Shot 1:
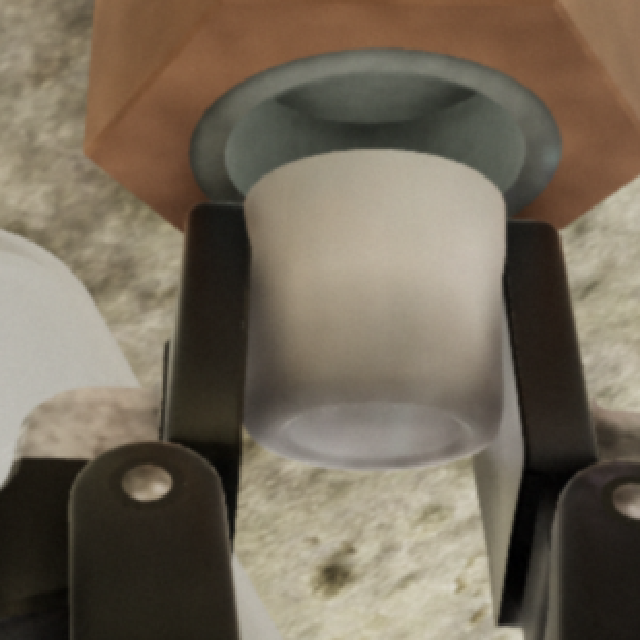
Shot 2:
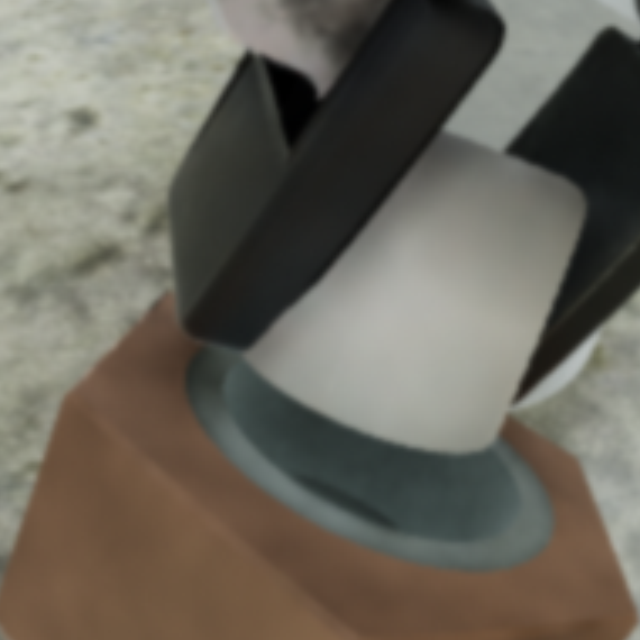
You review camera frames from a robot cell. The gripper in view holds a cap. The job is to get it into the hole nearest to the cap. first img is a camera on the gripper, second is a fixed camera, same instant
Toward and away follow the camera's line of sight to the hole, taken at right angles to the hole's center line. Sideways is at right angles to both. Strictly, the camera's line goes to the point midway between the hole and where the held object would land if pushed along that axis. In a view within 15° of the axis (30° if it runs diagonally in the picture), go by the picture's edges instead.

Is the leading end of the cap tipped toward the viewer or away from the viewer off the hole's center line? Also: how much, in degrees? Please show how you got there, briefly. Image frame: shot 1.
If it were straight, the cap would be seen about 59° from end-on
It's seen about 64° from end-on
Its rear end leans 64 - 59 = 5° away from the viewer, so its leading end points toward the viewer
=> Toward, 5°
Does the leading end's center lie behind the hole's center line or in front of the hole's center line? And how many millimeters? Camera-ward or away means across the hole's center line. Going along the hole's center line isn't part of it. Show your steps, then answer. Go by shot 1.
Shot 1: leading end at (373, 209), hole at (375, 160)
Shot 2: leading end at (366, 383), hole at (377, 437)
Let g be the gap along the axis, d the offset away from shot 1's camera, and s the offset to the right in shot 1
s ≈ -0.3 mm
In shot 1 it looks 5.0 mm out along the axis: 0.84 g + 0.54 d = 5.0
In shot 2 it looks -3.2 mm across the axis (right is positive): -0.69 d - 0.72 s = -3.2
Solving: g = 2.8 mm, d = 5.0 mm
=> Behind, 5.0 mm
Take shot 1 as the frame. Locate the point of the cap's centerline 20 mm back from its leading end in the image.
(374, 395)
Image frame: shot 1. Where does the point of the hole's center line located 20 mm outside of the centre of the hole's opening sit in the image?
(379, 340)
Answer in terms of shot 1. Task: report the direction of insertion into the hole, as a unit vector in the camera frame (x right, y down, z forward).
[-0.01, -0.87, 0.48]
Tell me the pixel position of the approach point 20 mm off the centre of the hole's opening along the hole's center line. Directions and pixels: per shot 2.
(471, 237)
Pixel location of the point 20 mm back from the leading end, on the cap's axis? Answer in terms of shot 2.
(446, 184)
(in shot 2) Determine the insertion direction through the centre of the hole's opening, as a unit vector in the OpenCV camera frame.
[-0.33, 0.91, 0.25]
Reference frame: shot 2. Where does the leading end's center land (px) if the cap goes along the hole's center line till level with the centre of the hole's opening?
(354, 408)
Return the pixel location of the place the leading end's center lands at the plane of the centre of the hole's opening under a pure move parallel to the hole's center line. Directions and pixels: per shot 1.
(372, 186)
